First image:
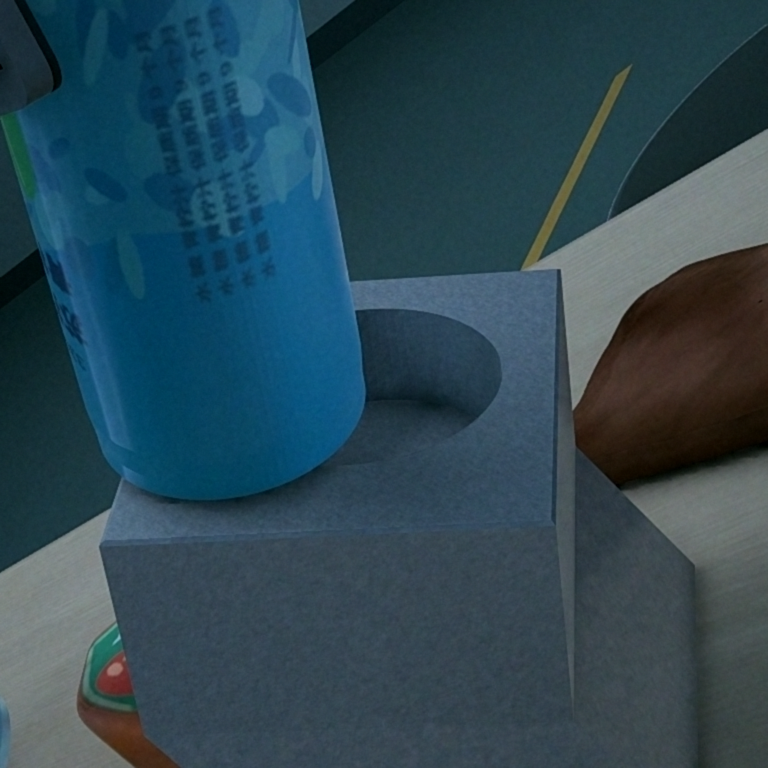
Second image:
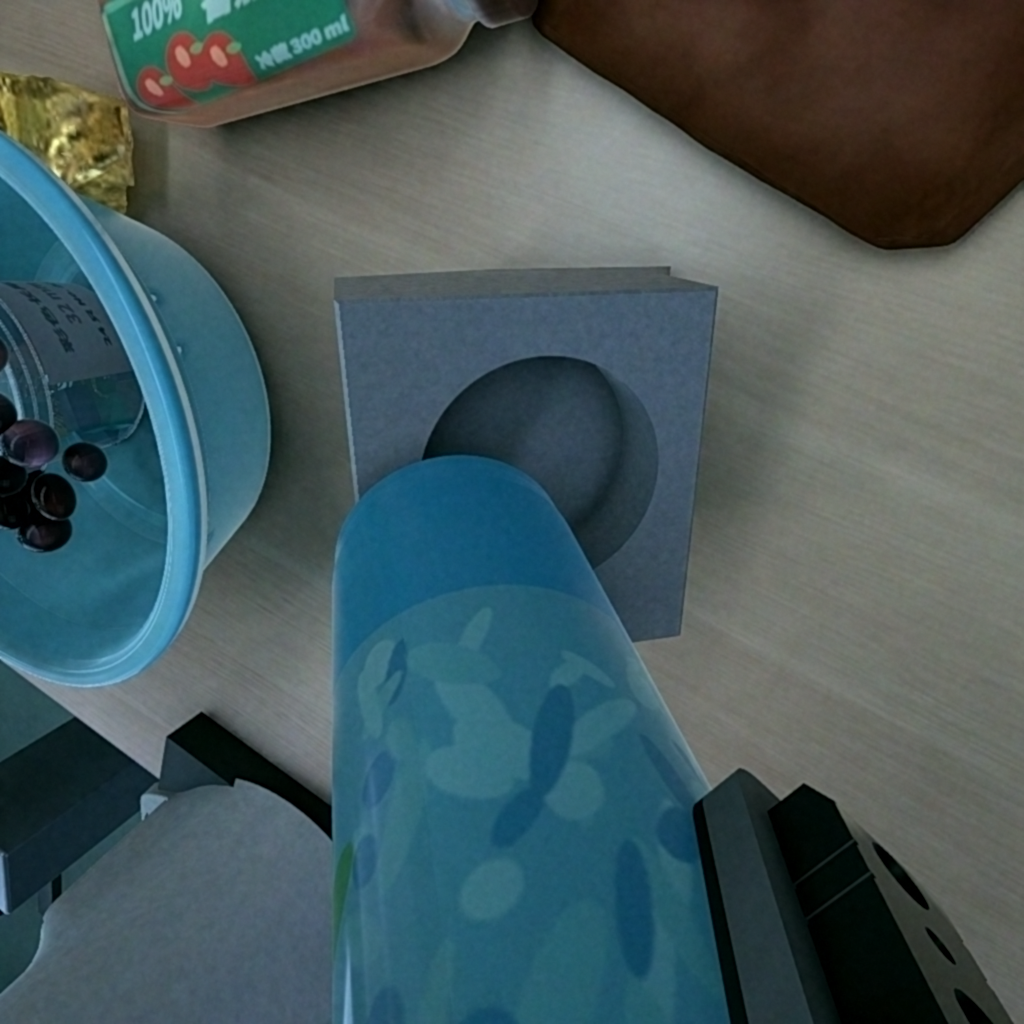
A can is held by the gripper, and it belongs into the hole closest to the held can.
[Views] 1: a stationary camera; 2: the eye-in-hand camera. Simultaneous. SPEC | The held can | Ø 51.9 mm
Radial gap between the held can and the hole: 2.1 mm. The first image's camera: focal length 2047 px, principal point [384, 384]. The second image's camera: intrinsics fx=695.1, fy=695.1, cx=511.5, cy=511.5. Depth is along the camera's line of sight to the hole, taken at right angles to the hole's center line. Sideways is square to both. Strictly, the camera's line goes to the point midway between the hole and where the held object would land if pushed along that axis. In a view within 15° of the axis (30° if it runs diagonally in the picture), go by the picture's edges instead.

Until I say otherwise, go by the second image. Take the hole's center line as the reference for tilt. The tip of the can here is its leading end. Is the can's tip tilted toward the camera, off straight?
Yes.
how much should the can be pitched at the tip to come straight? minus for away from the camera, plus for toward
-6°
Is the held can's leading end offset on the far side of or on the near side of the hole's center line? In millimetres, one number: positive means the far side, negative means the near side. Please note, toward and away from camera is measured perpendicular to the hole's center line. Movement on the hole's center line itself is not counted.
4.5
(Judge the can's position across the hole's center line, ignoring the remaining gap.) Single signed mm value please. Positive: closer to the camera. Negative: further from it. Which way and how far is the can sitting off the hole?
-4.5
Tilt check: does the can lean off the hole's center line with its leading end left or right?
Right
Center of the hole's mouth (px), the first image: [358, 382]
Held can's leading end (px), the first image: [231, 408]
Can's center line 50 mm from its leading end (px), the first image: [179, 188]
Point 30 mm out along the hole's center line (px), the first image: [338, 246]
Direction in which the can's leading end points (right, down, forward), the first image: [0.13, 0.77, 0.63]
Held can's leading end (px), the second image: [452, 557]
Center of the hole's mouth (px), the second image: [543, 479]
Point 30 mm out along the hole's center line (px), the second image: [585, 536]
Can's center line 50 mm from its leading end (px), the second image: [497, 729]
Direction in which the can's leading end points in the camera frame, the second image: [-0.22, -0.51, 0.84]
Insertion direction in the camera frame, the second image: [-0.22, -0.40, 0.89]
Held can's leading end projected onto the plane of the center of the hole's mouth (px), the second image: [449, 547]
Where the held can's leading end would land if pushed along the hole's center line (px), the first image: [235, 430]
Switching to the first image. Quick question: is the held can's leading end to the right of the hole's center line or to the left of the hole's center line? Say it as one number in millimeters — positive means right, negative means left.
-24.6
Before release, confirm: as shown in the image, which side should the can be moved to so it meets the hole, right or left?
Right
